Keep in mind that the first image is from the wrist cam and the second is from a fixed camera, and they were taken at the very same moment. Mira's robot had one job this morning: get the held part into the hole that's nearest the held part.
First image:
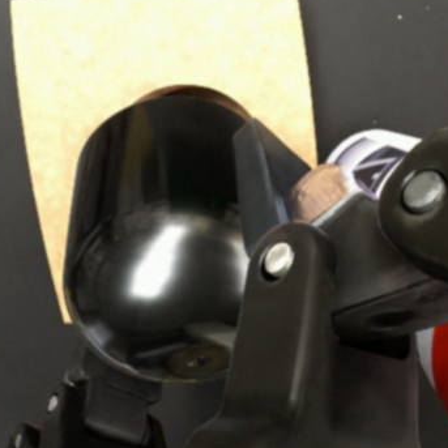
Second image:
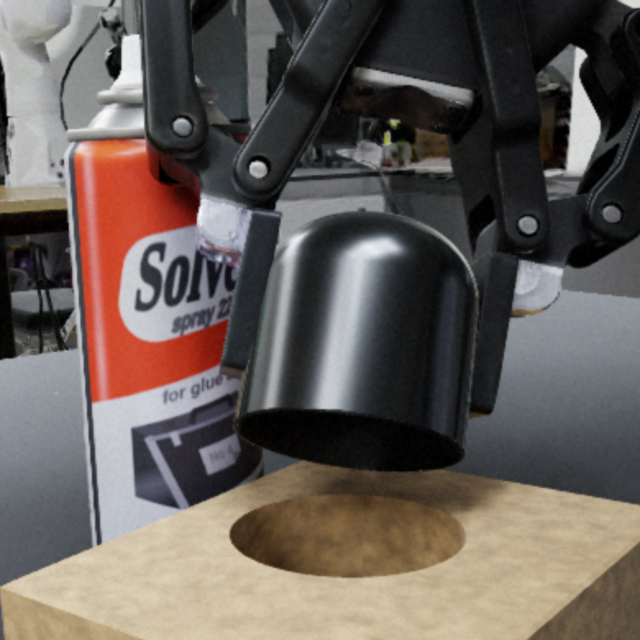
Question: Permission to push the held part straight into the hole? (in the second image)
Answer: No. Swing the held part's tail end 7° left and 29° to the near side, pivoting on its leading end. Then guide it straight in.
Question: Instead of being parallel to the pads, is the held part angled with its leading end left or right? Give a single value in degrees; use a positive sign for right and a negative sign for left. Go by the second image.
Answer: 1
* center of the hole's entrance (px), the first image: (185, 169)
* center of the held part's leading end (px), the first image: (173, 182)
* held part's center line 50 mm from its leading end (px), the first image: (196, 350)
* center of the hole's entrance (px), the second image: (346, 531)
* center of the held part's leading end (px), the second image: (346, 443)
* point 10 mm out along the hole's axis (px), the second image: (346, 491)
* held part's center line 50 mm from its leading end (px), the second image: (374, 242)
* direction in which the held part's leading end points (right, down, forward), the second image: [-0.16, 0.97, -0.19]
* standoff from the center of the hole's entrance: 22 mm
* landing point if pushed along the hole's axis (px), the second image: (346, 532)
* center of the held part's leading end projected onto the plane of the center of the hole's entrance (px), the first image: (184, 168)
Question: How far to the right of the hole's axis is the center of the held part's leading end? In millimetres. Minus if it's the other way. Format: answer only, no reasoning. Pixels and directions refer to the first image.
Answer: 0
